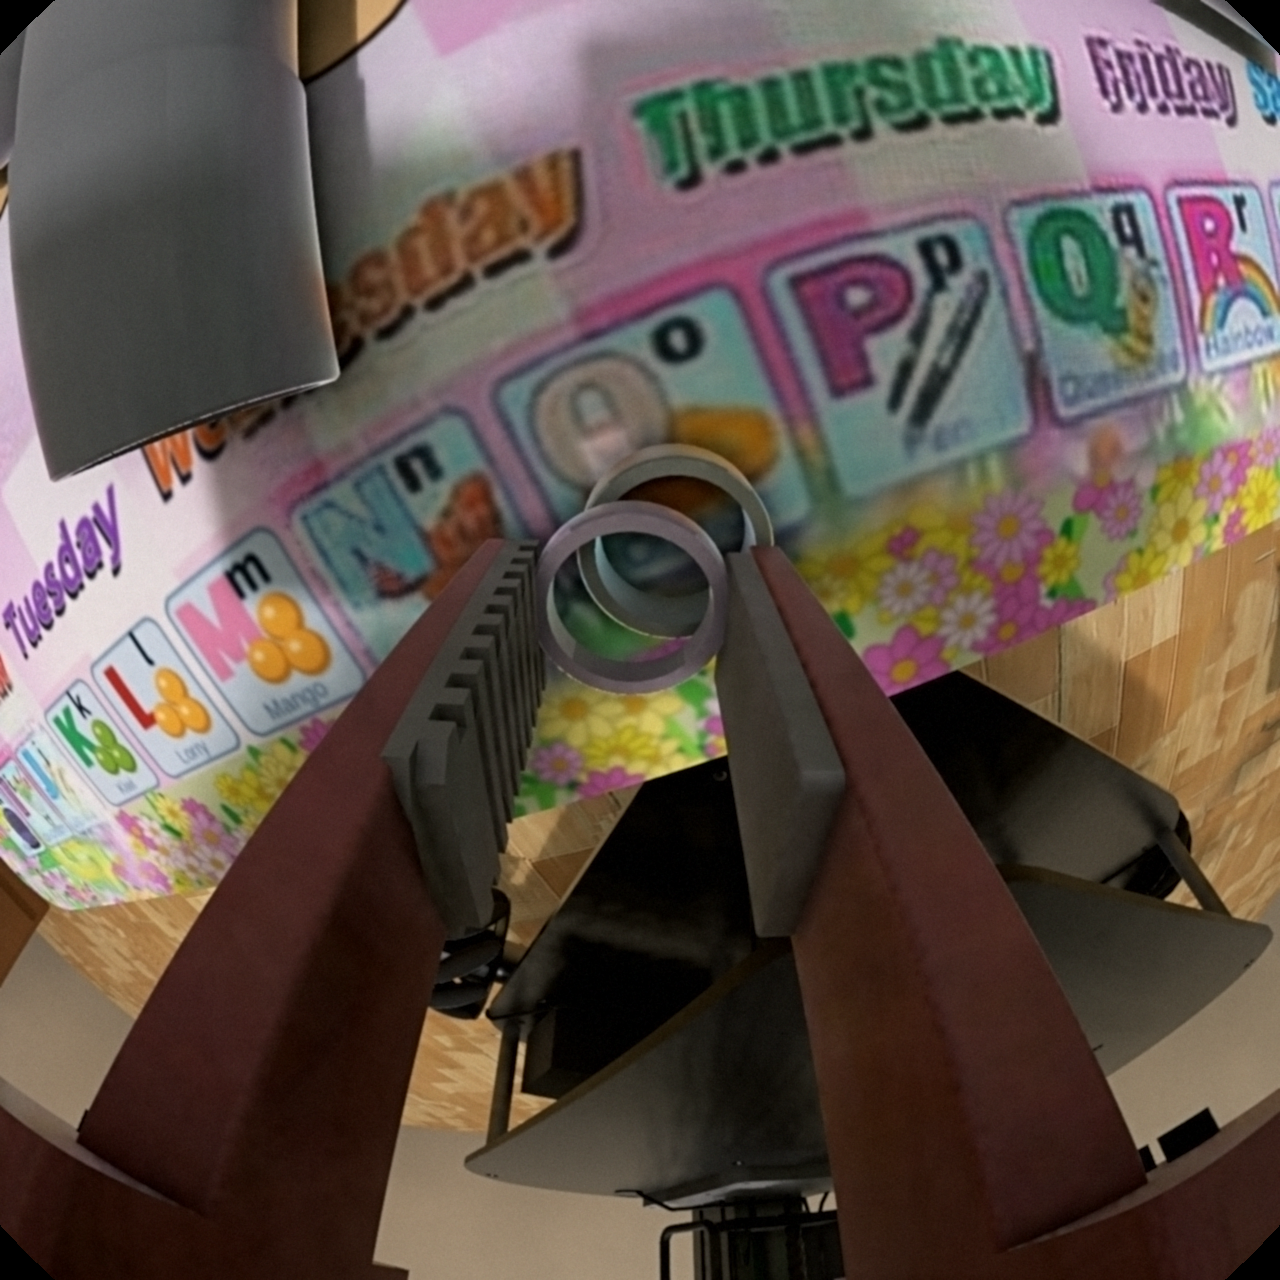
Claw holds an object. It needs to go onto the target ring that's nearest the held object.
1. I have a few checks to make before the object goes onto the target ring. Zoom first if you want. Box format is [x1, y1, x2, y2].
[280, 260, 820, 800]
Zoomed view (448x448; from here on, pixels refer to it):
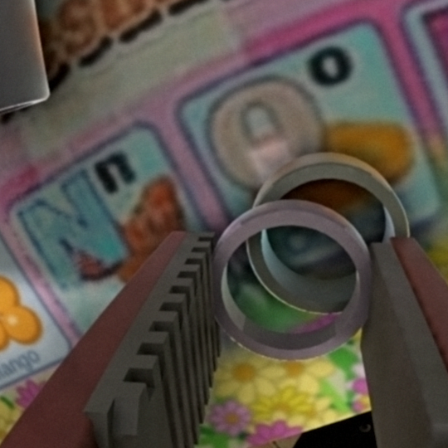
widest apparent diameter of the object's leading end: 160 px
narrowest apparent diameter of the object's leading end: 146 px

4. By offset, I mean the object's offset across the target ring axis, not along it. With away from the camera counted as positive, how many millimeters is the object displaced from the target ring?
4 mm

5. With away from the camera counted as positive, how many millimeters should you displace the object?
-4 mm
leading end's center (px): [291, 277]

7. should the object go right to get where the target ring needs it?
yes

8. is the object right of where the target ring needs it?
no
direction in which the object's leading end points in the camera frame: [0.01, -0.48, 0.88]
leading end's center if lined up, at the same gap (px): [329, 247]
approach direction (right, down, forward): [0.00, -0.49, 0.87]
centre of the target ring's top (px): [328, 243]
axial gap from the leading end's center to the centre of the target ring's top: 2 mm
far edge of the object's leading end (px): [295, 345]
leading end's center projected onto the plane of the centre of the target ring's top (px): [291, 272]

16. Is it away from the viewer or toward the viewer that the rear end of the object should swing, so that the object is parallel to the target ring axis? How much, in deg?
away, 1°

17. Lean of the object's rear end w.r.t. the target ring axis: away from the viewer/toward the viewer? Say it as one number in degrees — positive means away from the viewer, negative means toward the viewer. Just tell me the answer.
-1
